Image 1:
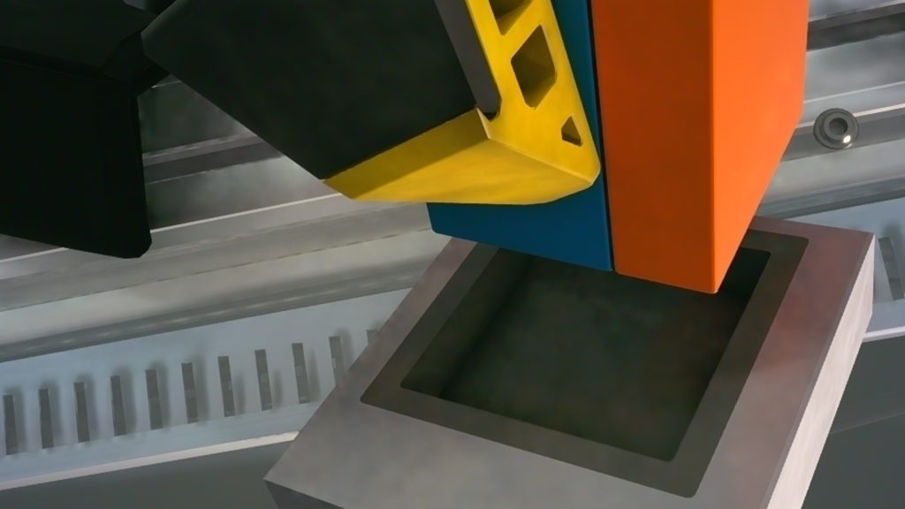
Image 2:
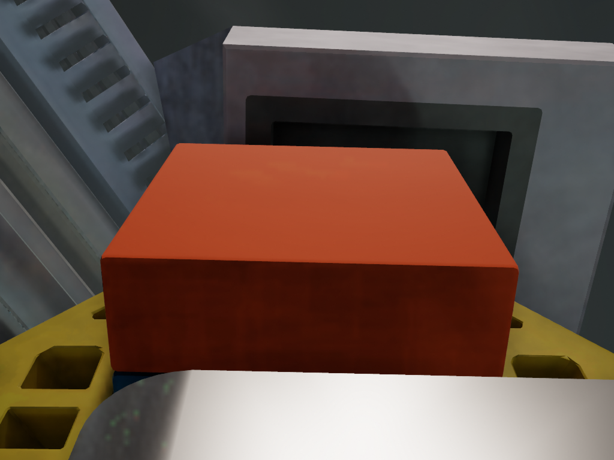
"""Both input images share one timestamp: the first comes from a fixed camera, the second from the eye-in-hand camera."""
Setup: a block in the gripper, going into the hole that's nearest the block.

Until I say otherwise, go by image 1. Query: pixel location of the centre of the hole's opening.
[587, 318]
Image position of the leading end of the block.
[621, 172]
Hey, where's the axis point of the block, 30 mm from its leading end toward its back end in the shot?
[610, 37]
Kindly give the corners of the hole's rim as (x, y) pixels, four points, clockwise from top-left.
[525, 212], [772, 252], [671, 462], [397, 386]
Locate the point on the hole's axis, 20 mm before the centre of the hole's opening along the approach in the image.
[572, 241]
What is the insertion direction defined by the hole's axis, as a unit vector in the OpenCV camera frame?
[0.22, 0.76, 0.61]
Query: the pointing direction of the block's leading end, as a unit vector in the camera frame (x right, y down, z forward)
[0.17, 0.75, 0.64]
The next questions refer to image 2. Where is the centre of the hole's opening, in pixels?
[381, 234]
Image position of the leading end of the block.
[308, 267]
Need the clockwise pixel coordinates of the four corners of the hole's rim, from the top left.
[271, 121], [513, 131], [476, 331], [266, 323]
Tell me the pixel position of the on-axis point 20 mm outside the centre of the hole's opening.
[389, 273]
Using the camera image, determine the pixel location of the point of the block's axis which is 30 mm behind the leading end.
[306, 339]
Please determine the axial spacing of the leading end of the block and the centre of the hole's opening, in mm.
23.2 mm
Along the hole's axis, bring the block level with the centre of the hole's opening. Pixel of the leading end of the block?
[308, 221]
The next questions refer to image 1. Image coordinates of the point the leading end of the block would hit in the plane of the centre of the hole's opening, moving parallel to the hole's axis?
[635, 262]
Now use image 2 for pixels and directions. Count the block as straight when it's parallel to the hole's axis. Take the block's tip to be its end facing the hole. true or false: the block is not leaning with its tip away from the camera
false
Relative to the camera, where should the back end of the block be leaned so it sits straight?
Away from the camera
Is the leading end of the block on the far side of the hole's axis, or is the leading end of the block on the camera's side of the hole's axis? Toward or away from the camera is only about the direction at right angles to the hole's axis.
Camera's side
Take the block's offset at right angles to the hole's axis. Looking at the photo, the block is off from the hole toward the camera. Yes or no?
Yes
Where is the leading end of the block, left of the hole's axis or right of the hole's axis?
Left
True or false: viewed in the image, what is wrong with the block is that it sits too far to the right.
False
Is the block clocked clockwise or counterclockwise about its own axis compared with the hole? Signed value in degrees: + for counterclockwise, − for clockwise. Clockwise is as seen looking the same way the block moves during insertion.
1
